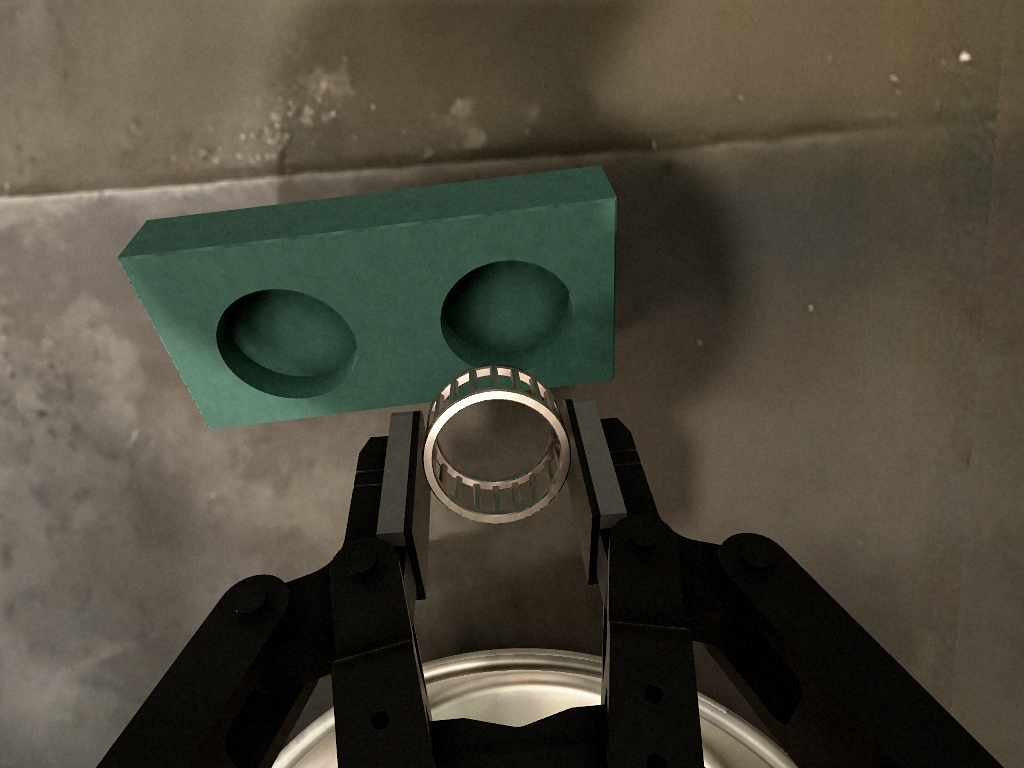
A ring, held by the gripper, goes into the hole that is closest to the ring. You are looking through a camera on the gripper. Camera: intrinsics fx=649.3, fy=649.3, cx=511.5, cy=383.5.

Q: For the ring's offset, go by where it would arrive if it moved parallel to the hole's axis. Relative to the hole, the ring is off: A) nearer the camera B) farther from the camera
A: B
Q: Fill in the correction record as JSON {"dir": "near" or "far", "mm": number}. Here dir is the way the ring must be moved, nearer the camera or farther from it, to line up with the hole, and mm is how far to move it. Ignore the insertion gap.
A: {"dir": "near", "mm": 6.9}
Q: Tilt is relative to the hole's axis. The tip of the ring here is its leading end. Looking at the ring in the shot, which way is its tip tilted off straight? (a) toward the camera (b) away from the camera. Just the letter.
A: b
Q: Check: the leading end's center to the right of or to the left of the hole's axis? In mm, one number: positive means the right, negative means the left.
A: -6.8
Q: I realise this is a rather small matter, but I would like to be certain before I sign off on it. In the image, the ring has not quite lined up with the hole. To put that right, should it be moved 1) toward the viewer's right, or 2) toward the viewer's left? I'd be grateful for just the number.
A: 1
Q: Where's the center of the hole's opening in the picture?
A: (508, 320)
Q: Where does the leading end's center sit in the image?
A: (494, 427)
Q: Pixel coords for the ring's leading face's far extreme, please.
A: (501, 485)
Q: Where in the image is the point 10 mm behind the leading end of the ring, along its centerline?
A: (495, 444)
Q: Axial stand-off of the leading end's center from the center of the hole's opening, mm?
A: 36.0 mm
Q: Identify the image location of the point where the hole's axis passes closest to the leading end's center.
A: (519, 403)
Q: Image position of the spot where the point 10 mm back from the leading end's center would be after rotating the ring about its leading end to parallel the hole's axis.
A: (497, 455)
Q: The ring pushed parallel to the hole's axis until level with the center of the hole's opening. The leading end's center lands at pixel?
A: (486, 342)
